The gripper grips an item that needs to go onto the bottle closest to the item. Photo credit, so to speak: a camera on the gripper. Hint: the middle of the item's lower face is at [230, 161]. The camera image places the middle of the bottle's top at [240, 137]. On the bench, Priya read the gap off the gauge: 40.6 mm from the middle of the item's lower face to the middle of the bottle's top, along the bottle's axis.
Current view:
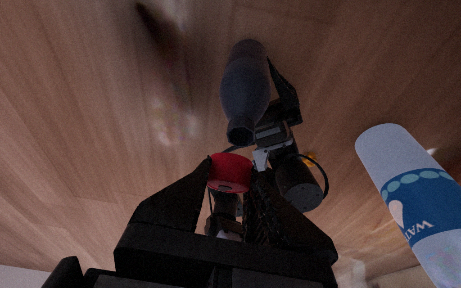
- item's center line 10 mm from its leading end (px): [228, 174]
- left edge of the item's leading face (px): [209, 158]
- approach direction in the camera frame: [0.10, -0.67, 0.74]
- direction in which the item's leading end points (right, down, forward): [0.16, -0.88, 0.45]
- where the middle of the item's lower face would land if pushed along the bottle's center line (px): [235, 127]
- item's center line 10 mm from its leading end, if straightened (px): [229, 172]

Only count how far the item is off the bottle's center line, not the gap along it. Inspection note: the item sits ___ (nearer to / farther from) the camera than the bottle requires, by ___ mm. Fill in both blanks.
Nearer to, 10 mm

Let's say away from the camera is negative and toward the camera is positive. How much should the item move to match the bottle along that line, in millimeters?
-10 mm

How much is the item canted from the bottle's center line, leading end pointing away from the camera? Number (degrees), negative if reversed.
-21

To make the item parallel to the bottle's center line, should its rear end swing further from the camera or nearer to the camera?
nearer

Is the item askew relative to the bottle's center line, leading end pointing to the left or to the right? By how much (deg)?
right, 3 deg
